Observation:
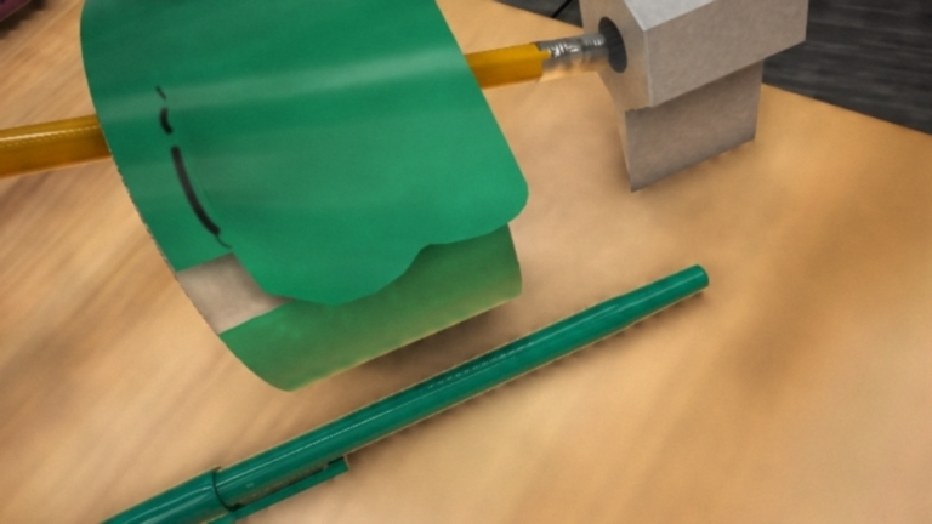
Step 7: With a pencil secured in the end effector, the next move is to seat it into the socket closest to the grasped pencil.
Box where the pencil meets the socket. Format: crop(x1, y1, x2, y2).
crop(450, 0, 680, 230)
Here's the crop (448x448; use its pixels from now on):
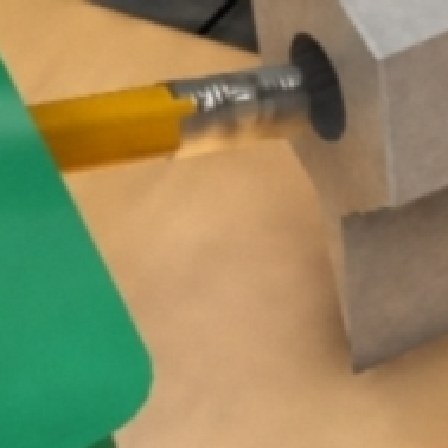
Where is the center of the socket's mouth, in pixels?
(316, 88)
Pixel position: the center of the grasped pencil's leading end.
(289, 101)
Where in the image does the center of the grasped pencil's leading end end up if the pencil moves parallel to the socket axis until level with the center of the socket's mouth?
(319, 88)
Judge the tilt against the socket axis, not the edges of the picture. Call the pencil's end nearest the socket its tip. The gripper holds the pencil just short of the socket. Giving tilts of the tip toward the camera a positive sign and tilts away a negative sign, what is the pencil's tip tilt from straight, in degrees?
-12°
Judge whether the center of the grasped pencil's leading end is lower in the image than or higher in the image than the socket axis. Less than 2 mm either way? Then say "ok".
ok
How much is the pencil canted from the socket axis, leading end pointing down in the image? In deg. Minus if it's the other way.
11
